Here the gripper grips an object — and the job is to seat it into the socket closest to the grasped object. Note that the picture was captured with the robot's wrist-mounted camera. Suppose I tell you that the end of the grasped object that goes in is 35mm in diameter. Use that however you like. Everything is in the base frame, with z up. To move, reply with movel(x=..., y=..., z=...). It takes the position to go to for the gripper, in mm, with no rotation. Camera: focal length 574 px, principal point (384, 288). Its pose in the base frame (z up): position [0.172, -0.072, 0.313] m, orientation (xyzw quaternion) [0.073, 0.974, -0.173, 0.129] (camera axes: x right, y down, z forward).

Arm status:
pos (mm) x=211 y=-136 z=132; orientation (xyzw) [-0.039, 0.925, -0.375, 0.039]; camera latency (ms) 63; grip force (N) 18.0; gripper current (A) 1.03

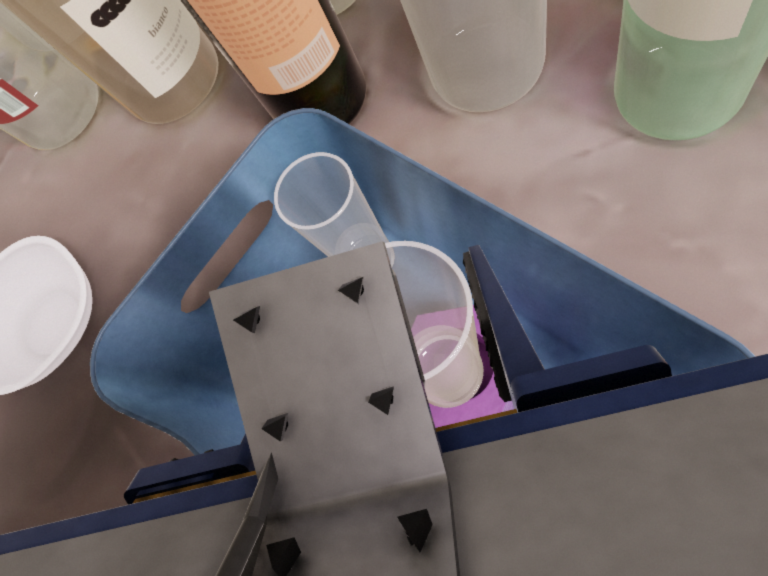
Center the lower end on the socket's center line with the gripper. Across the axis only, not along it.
movel(x=207, y=-139, z=132)
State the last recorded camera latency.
63 ms
